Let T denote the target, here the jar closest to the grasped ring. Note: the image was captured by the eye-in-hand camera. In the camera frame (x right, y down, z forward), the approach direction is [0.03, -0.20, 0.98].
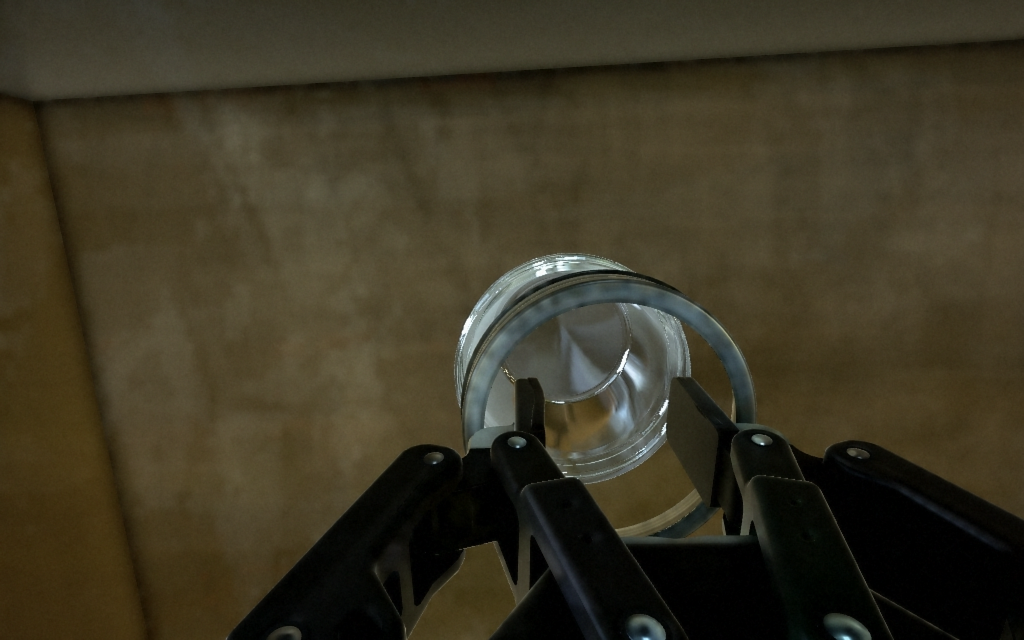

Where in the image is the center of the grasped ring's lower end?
[599, 408]
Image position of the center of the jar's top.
[573, 378]
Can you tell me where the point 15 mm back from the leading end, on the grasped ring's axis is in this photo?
[609, 425]
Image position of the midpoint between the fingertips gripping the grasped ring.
[600, 403]
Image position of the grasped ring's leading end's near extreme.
[557, 276]
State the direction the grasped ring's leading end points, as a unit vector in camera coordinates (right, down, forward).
[-0.02, -0.18, 0.98]
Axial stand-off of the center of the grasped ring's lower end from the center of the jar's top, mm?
20 mm
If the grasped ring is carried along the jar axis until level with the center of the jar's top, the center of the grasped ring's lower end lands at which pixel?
[592, 387]
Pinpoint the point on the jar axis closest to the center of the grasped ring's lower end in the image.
[579, 398]
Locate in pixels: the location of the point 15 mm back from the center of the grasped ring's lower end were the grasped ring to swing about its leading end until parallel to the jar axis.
[606, 426]
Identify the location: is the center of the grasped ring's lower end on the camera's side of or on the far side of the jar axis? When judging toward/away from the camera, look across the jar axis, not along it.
far side
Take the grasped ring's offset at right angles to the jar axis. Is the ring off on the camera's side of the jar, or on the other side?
the other side
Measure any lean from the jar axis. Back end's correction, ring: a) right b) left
b
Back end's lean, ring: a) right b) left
a
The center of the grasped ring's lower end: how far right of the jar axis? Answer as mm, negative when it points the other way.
5
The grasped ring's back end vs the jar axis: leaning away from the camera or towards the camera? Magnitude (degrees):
0°
